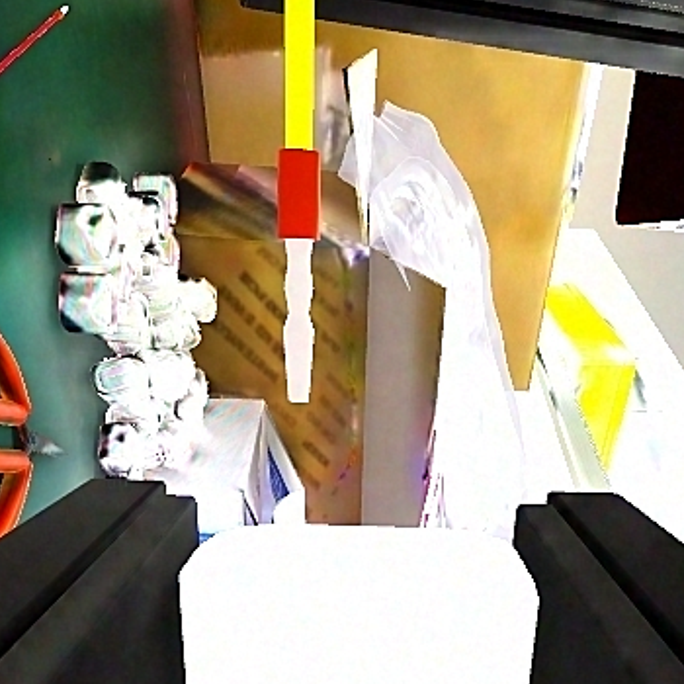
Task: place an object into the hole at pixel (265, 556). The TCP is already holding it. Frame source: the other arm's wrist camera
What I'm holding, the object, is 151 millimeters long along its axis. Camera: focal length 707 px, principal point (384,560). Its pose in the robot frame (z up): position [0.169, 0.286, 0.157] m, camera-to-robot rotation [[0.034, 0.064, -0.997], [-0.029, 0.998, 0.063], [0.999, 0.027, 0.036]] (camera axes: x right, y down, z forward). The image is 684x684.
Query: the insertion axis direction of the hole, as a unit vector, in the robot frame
[-0.29, 0.96, 0.00]
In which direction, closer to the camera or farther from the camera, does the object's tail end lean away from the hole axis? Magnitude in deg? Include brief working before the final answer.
If it were straight, the object would be seen about 82° from end-on
It's seen about 81° from end-on
Its tail end leans 82 - 81 = 1° closer to the camera, so its leading end points farther from the camera
Answer: closer, 1°
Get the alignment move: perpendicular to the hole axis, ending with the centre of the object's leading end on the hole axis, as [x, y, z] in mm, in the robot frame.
[2.0, 0.6, -2.7]
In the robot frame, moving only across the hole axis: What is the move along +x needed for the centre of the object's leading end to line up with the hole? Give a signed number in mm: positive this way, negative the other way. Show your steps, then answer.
Move right ≈ -2.9 mm, along [-0.11, -0.03, 0.99]
Move farther from the camera ≈ -1.8 mm, along [-0.95, -0.29, -0.12]
x: -2.9 × -0.11 + -1.8 × -0.95 = 2.0 mm
Answer: 2.0
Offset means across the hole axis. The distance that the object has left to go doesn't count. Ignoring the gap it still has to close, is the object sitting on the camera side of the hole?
No
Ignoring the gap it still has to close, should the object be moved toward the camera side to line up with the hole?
Yes
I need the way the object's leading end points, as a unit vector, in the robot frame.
[-0.31, 0.95, -0.01]
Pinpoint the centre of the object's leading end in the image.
(298,401)
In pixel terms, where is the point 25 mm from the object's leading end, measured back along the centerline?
(299,29)
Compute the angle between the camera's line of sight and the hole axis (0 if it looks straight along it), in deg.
70°
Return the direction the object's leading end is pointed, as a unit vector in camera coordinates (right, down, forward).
[-0.05, 0.93, 0.37]
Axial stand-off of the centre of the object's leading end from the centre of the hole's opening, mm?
12.7 mm
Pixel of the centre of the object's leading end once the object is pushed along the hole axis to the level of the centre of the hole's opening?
(299,548)
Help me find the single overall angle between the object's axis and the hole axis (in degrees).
1°
